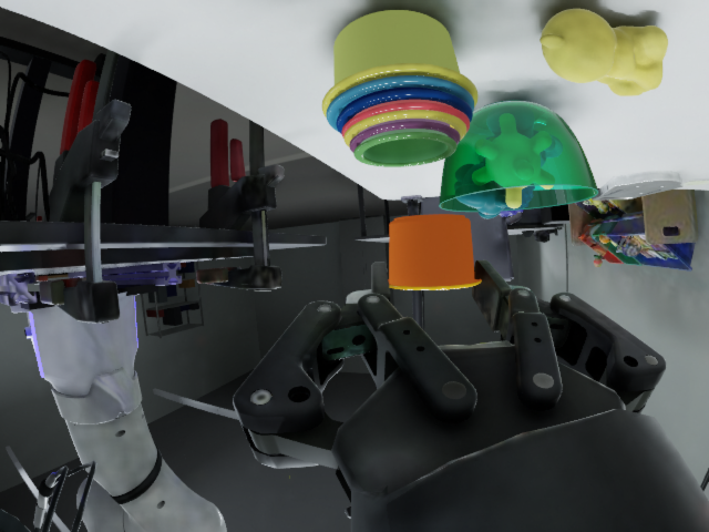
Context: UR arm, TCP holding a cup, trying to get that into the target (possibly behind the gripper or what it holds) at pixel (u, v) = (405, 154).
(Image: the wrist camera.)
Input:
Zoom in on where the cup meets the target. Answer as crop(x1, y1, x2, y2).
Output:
crop(320, 80, 560, 320)
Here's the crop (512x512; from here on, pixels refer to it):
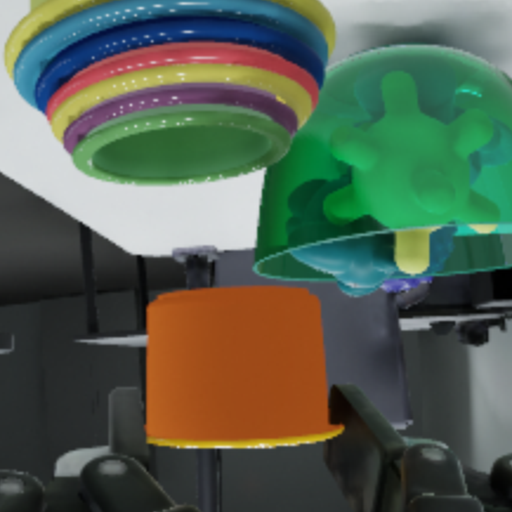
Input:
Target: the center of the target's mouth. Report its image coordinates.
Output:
(182, 158)
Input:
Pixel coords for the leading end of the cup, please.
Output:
(232, 293)
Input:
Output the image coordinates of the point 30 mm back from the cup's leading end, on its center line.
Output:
(237, 417)
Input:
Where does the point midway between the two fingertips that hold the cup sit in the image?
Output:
(232, 416)
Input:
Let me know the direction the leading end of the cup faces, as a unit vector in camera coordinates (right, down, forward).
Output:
[-0.04, -1.00, -0.06]
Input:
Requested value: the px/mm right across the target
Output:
4.0
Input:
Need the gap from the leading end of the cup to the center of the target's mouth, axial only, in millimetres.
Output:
35.1 mm
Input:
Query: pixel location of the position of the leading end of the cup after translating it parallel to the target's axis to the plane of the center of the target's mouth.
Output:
(219, 154)
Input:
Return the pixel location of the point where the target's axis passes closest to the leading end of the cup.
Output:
(195, 296)
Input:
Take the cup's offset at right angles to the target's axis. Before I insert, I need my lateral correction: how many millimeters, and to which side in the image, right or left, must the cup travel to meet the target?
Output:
9.2 mm, left
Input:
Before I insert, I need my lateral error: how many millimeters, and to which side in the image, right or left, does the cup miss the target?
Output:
9.2 mm, right
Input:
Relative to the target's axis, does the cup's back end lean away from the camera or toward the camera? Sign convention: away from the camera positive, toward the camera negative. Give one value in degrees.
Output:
+1
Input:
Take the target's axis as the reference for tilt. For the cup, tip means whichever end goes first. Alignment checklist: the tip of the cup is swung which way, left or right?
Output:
right
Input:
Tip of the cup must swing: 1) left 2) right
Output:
1
